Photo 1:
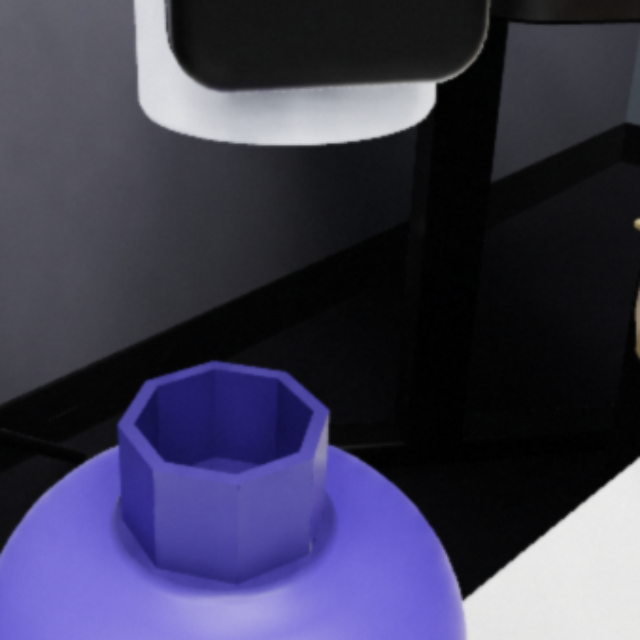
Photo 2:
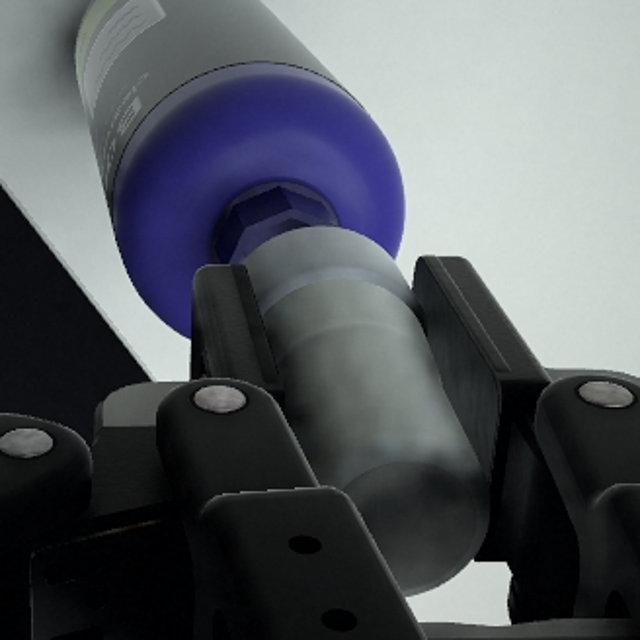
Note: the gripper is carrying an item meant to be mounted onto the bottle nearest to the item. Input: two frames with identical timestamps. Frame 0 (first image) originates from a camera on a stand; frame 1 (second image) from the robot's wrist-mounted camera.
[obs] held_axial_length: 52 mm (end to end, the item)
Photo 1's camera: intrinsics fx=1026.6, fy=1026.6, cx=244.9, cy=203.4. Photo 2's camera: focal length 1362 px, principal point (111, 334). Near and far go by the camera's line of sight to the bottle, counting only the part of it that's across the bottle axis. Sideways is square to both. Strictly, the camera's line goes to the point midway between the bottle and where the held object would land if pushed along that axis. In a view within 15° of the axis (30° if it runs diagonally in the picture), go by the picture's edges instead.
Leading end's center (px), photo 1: (286, 103)
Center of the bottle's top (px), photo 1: (226, 417)
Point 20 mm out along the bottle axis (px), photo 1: (226, 222)
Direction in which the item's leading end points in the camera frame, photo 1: [0.01, 0.94, 0.35]
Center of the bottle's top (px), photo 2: (288, 269)
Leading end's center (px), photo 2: (313, 313)
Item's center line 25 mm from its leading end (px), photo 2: (349, 402)
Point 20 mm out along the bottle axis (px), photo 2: (317, 321)
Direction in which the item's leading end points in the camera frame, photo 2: [-0.03, -0.42, 0.91]
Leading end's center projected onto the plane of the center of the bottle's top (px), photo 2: (271, 236)
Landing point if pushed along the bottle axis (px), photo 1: (278, 395)
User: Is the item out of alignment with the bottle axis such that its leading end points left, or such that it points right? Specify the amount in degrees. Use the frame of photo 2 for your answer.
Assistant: 3° right
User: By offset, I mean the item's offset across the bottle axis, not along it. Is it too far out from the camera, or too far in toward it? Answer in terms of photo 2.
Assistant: Too far in toward the camera, 6.2 mm.
